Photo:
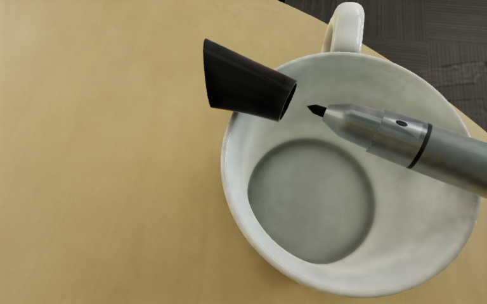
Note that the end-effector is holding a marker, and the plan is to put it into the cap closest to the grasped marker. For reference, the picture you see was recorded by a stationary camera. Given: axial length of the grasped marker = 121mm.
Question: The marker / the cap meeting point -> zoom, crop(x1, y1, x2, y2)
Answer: crop(260, 40, 380, 160)
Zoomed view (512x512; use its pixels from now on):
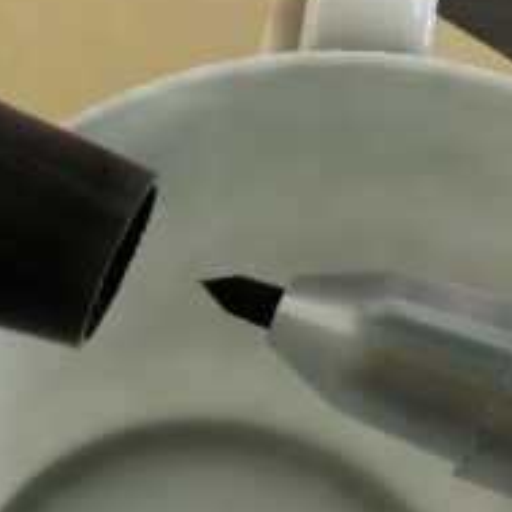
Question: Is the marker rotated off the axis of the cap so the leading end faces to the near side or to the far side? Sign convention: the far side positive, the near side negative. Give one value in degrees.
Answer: +6
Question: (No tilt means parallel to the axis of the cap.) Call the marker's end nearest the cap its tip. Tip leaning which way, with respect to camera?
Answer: Away from the camera.
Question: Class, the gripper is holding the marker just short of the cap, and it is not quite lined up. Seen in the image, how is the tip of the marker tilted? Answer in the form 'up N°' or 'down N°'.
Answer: down 4°
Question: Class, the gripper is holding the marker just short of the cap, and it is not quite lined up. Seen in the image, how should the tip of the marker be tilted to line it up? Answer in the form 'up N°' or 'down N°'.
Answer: up 4°
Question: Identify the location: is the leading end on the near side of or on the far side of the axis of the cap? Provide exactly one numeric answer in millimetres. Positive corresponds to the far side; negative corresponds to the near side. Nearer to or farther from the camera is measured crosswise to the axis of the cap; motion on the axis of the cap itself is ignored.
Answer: -1.1
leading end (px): [198, 281]
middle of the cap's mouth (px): [119, 263]
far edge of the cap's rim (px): [127, 267]
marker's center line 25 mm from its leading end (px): [507, 392]
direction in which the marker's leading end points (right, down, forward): [-0.88, -0.38, 0.29]
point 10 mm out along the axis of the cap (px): [230, 313]
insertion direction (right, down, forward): [-0.88, -0.44, 0.17]
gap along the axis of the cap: 6.6 mm
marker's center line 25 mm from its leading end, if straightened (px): [492, 411]
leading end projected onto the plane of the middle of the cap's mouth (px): [124, 248]
